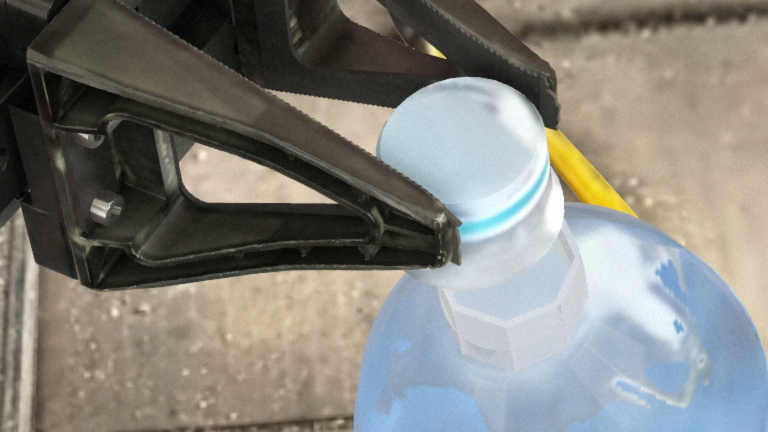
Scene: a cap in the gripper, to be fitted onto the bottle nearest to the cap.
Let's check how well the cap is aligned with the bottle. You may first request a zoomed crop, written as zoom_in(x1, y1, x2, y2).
zoom_in(280, 50, 650, 420)
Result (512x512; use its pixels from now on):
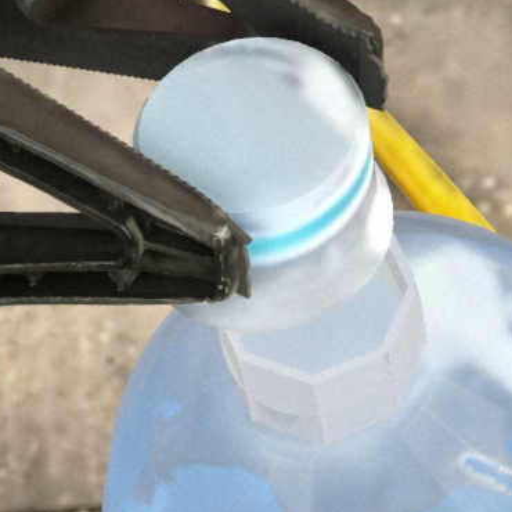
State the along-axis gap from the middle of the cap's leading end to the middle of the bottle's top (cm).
1.3
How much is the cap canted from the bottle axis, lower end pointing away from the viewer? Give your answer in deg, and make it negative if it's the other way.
-8
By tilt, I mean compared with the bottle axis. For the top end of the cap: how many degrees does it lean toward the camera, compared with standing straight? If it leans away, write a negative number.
-8°
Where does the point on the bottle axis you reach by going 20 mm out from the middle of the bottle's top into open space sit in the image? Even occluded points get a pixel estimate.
[299, 223]
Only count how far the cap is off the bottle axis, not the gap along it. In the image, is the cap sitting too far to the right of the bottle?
No
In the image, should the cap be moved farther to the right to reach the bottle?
Yes
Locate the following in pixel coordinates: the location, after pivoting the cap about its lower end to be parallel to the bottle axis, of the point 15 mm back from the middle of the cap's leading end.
[255, 174]
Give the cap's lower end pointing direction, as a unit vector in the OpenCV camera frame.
[0.13, 0.57, 0.81]
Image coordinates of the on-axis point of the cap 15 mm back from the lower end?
[254, 161]
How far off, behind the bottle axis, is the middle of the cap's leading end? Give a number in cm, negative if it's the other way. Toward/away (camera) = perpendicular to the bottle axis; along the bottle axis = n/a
0.4
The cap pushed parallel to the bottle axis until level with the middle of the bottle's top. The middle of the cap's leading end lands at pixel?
[274, 270]
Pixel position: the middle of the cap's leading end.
[266, 227]
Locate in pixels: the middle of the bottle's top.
[311, 290]
